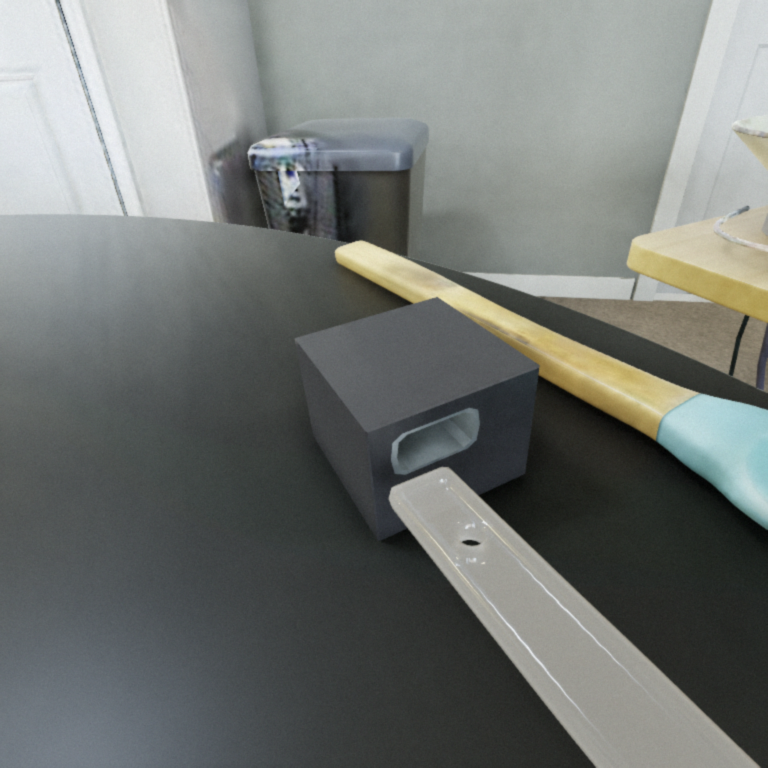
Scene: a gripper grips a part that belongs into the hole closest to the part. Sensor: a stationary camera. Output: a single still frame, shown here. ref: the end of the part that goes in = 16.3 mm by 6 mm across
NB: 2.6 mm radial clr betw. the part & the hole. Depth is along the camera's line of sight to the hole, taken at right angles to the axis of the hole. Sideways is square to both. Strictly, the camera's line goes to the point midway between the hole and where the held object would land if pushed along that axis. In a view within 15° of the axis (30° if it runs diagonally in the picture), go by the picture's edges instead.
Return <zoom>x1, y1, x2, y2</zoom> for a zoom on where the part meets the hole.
<zoom>190, 380, 530, 720</zoom>
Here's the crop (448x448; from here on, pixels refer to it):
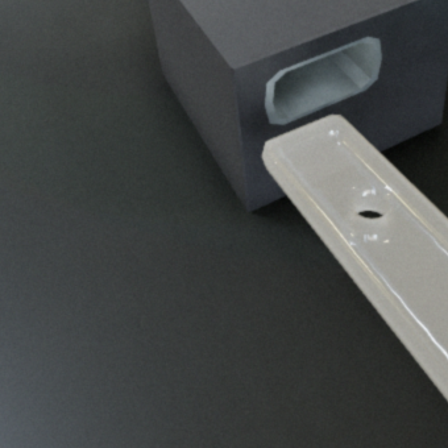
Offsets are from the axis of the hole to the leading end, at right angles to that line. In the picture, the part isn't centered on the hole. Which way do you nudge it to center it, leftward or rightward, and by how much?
Rightward, 9.7 mm
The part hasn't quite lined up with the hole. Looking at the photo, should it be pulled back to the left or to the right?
It should be pulled back to the right.
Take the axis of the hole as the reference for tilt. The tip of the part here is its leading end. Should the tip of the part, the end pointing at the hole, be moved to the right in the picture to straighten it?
Yes
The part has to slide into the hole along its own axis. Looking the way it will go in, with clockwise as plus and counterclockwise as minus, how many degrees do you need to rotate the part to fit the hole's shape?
-3°
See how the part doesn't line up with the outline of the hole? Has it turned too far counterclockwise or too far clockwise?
clockwise
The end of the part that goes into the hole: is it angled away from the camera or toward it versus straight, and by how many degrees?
Away from the camera, 3°
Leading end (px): (299, 135)
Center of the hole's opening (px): (325, 81)
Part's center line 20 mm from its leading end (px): (369, 214)
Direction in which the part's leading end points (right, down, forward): [-0.46, -0.42, 0.78]
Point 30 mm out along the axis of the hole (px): (434, 198)
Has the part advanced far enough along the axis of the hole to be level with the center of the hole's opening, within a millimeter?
No
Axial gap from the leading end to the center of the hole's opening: 7.4 mm
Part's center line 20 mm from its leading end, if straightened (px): (367, 222)
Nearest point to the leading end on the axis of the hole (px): (348, 105)
